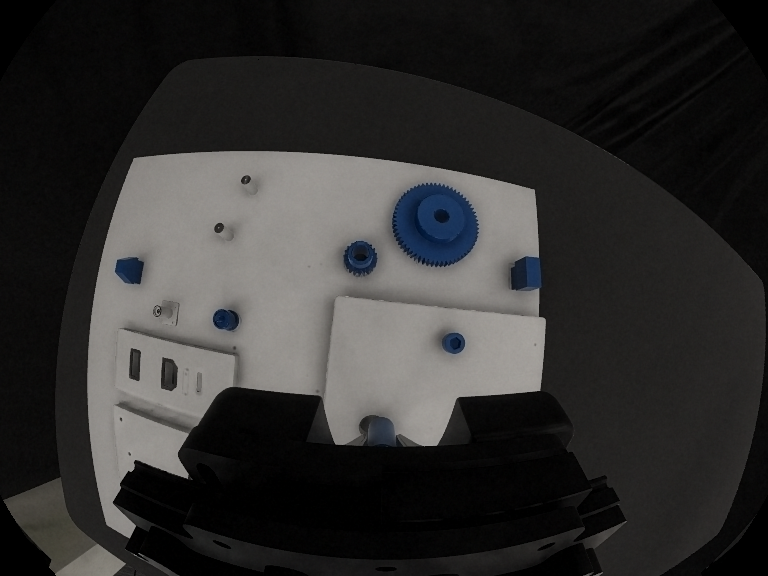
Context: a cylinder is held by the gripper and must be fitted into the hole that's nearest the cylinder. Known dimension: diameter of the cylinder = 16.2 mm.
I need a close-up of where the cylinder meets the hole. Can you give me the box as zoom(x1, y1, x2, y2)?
zoom(320, 380, 420, 480)
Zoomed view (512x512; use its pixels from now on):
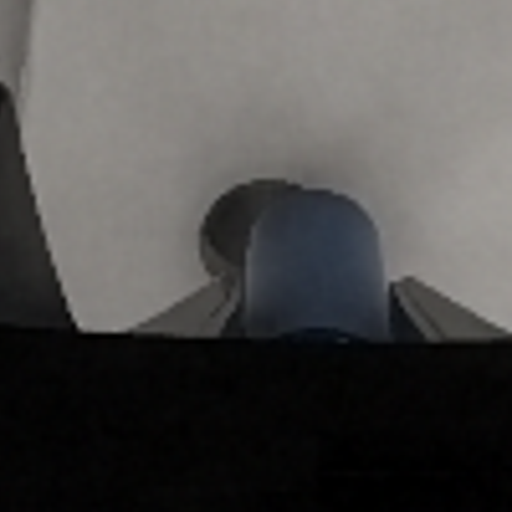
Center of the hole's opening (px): x=267, y=243
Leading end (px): x=314, y=248
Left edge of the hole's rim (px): x=200, y=254
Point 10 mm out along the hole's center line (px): x=270, y=267
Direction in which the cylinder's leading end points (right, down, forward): [-0.01, 0.16, 0.99]
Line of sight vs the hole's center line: 17°
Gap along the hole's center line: 2 mm
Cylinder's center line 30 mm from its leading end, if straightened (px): x=335, y=330
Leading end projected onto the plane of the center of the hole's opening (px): x=313, y=244
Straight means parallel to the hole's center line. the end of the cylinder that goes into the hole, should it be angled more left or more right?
left
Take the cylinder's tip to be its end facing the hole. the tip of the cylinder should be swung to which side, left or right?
left
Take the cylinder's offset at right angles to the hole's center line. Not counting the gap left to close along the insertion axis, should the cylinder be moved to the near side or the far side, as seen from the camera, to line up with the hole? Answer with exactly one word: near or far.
near
